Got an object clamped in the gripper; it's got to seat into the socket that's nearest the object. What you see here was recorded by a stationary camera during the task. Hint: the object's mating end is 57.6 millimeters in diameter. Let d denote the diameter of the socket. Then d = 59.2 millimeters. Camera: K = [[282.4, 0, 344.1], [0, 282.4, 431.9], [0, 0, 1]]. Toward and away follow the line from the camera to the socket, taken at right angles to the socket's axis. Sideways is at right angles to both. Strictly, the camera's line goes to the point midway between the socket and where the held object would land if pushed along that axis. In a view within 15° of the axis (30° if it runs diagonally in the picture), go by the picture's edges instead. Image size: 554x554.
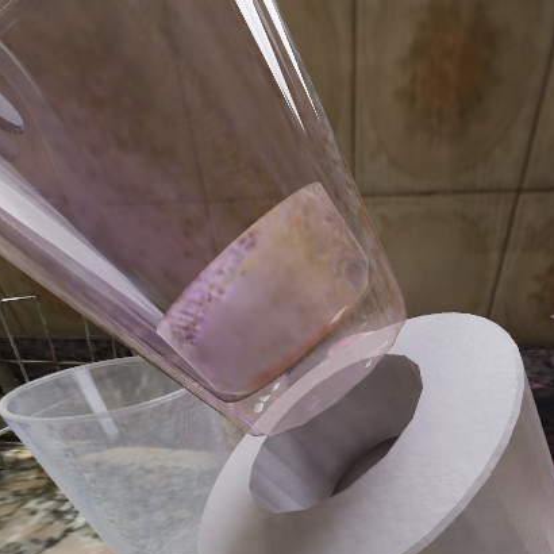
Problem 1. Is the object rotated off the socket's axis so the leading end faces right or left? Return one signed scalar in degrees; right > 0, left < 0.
1

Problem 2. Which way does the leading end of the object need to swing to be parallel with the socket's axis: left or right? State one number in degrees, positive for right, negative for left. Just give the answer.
-1

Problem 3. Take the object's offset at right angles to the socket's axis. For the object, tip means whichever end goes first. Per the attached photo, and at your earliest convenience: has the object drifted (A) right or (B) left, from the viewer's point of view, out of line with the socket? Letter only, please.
A

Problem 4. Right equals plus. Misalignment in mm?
8.7 mm

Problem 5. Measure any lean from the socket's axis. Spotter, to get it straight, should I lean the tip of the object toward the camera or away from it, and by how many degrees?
Away from the camera, 2°

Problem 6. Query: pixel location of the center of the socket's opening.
(326, 421)

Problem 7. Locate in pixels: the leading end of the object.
(324, 369)

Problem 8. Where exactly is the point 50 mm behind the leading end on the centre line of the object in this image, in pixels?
(151, 155)

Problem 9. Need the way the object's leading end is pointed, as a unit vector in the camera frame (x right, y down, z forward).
[0.59, 0.66, 0.47]

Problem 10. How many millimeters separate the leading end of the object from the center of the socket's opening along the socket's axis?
12.7 mm

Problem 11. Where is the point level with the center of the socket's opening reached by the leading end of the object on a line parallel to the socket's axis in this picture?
(350, 403)
